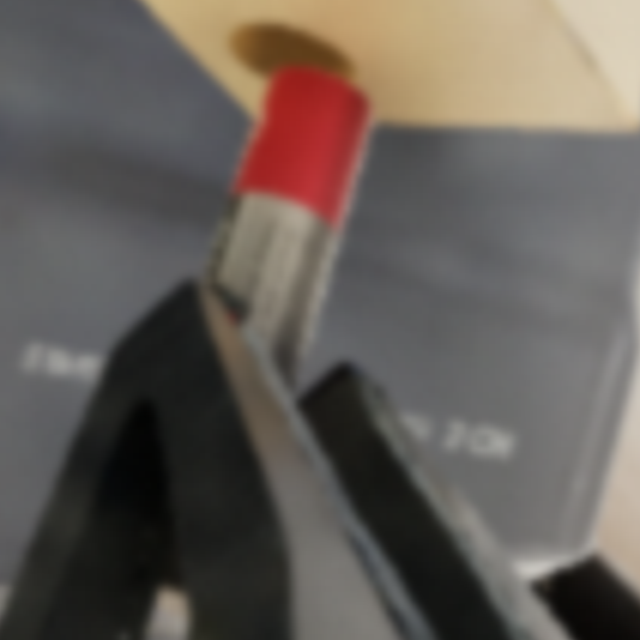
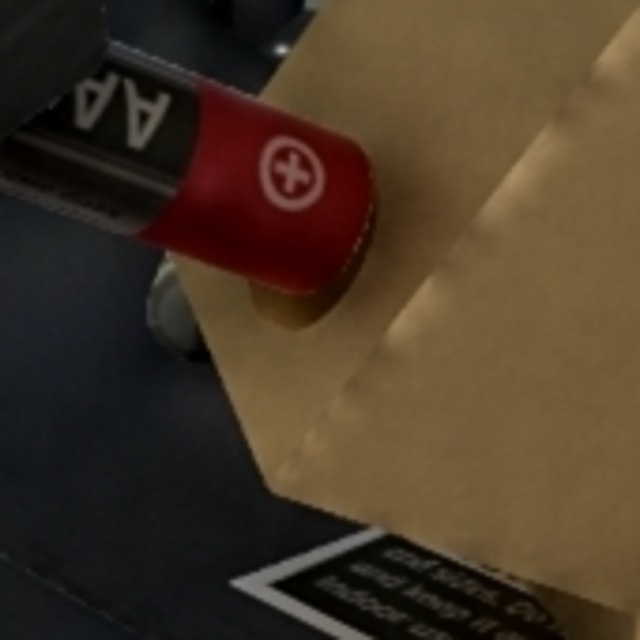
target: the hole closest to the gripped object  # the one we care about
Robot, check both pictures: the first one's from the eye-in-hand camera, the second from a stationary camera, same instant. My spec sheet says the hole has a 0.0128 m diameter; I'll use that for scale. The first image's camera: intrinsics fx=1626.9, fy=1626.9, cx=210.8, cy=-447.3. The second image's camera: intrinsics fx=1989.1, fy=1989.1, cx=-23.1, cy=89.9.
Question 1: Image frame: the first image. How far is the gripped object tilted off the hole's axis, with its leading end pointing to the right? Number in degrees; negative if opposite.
1
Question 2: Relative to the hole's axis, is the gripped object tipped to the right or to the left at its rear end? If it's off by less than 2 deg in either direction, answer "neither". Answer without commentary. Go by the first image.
neither
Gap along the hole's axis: 0.6 mm
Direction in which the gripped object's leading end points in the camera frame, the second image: [0.87, 0.33, 0.37]
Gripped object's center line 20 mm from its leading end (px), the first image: [262, 288]
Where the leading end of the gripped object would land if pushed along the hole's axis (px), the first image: [328, 74]
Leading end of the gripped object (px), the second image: [340, 222]
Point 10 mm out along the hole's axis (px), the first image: [262, 158]
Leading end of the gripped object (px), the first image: [326, 80]
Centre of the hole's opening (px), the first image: [291, 59]
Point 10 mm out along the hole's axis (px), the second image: [180, 181]
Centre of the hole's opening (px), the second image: [310, 233]
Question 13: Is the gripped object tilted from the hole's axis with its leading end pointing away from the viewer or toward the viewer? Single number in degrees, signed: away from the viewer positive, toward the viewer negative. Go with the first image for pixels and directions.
-1
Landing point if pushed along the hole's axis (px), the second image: [348, 226]
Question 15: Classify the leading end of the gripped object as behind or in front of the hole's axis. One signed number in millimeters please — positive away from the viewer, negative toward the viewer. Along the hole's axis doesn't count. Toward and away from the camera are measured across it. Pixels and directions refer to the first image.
0.5
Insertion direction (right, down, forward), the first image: [0.30, -0.70, 0.65]
